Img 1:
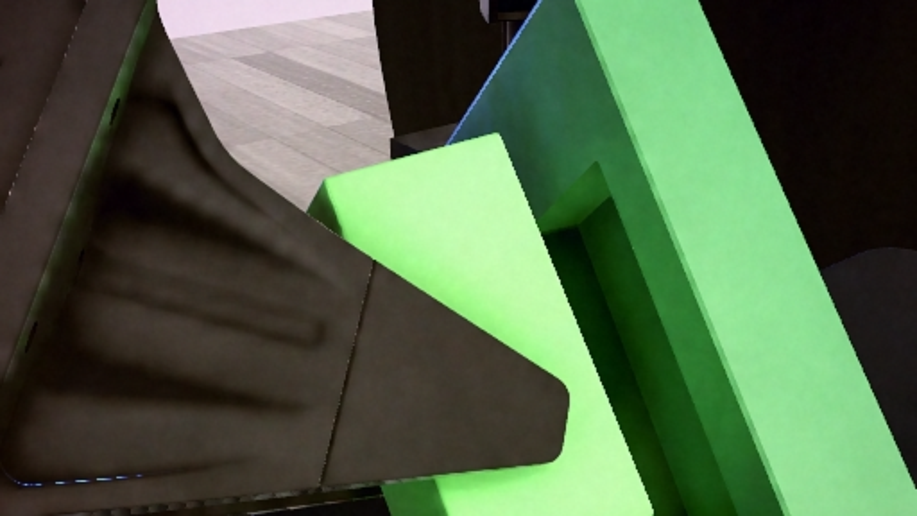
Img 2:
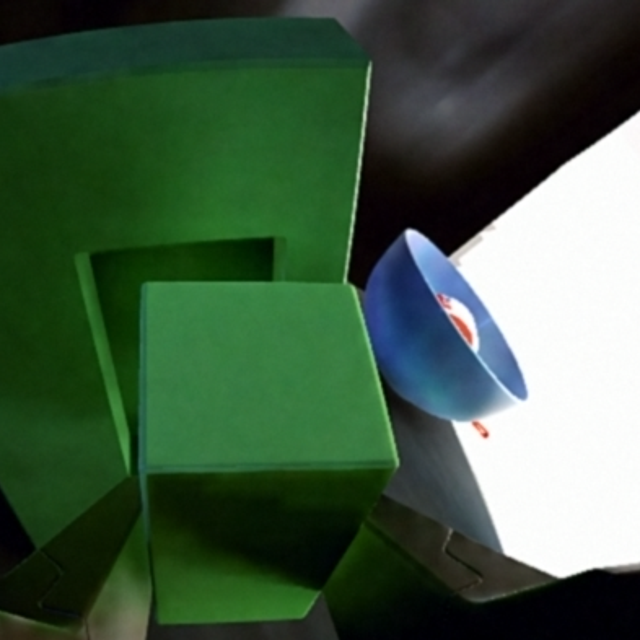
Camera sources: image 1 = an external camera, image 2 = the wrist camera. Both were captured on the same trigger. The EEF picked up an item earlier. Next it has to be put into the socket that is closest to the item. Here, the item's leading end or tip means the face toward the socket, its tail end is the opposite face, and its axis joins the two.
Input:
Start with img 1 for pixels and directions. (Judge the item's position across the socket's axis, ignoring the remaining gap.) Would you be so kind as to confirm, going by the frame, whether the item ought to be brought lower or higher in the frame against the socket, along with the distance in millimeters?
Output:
Lower, 10.1 mm

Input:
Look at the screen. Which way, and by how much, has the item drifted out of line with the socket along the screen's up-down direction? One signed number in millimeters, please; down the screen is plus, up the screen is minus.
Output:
-10.1 mm

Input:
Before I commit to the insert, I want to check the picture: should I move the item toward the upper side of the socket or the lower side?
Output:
Move it toward the lower side in the picture.

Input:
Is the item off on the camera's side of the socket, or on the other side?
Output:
the camera's side

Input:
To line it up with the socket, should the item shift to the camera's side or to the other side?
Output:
the other side

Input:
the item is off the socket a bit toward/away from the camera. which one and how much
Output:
toward, 5.3 mm

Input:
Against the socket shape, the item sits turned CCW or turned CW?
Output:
CW

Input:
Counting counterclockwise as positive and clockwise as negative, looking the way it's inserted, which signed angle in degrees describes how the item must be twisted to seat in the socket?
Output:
5°

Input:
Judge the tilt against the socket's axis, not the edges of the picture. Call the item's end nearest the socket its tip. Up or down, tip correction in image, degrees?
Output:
Down 5°
